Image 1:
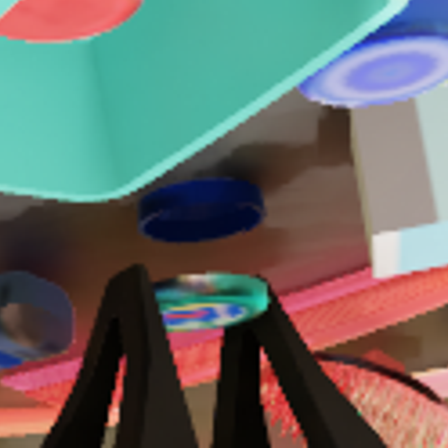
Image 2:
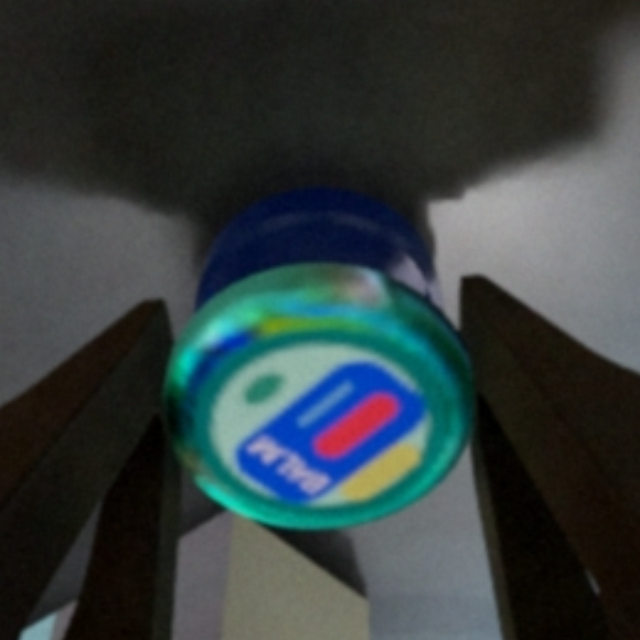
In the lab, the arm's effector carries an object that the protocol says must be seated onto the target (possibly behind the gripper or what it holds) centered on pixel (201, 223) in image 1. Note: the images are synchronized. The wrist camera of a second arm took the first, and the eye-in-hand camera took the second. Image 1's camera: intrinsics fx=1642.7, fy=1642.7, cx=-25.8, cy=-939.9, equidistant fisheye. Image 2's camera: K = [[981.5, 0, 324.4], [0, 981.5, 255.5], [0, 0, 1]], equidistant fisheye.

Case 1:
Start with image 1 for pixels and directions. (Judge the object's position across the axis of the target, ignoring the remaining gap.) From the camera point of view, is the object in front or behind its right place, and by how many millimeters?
Behind, 3 mm

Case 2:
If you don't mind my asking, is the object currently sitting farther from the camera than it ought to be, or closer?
farther

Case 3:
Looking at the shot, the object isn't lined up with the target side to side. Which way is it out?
Left

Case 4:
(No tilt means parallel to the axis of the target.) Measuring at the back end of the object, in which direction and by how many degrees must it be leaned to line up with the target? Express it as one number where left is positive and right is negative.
-2°
